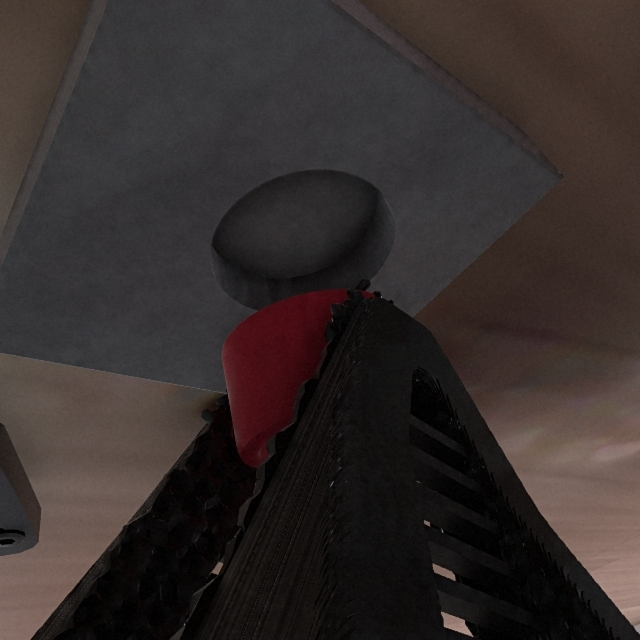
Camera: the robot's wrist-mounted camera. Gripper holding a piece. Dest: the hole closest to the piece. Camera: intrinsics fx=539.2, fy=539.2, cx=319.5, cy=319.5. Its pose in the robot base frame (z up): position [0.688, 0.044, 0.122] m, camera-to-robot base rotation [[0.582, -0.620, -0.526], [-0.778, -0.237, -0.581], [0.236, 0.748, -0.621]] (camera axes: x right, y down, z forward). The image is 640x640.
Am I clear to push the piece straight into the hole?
No. Tilt the piece's back end 10° towards the camera, pivoting on its leading end. Move the piece 4.0 mm right. Then guide it straight in.
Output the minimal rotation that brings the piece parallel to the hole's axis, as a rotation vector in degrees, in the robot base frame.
[-6, 8, 0]
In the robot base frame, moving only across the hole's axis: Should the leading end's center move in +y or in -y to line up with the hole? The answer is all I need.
-y
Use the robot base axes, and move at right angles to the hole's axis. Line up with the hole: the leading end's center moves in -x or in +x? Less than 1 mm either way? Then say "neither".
+x
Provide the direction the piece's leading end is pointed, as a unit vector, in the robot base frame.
[0.13, 0.10, -0.99]
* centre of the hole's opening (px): [305, 250]
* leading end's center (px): [310, 339]
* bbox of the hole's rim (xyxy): [210, 170, 395, 314]
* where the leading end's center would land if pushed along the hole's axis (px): [287, 261]
